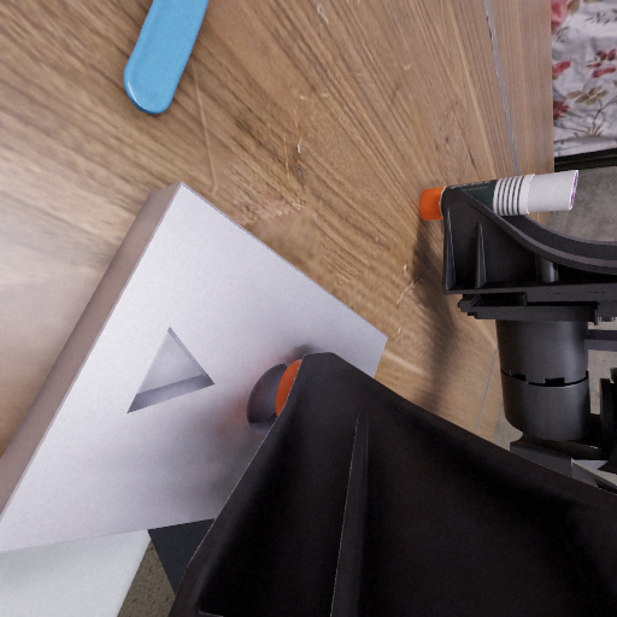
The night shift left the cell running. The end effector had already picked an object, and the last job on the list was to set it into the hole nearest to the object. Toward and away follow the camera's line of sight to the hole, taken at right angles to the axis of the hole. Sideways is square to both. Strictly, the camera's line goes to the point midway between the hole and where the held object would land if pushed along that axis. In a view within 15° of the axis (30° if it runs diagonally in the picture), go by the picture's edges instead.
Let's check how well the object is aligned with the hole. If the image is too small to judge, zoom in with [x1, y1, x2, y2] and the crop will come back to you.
[200, 270, 390, 460]
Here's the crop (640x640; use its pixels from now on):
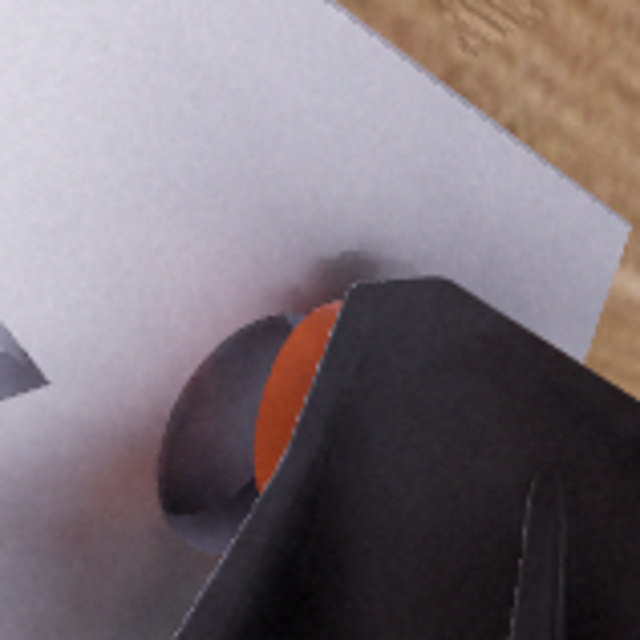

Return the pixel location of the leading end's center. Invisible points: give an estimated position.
(322, 412)

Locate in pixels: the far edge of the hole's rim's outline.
(330, 469)

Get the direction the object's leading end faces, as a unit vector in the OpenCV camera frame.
[-0.85, -0.07, 0.52]

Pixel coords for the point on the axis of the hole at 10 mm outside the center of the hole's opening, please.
(315, 464)

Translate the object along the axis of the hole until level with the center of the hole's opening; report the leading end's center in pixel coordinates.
(281, 390)

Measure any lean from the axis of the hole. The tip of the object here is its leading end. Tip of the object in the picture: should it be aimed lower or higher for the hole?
higher

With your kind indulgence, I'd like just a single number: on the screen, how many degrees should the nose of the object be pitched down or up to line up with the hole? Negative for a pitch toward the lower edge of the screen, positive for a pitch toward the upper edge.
+11°

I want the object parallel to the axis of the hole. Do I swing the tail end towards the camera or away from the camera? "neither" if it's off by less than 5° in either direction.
Towards

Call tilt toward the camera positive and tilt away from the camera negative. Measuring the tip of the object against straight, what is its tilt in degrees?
+9°

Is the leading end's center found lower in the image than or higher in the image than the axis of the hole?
Higher
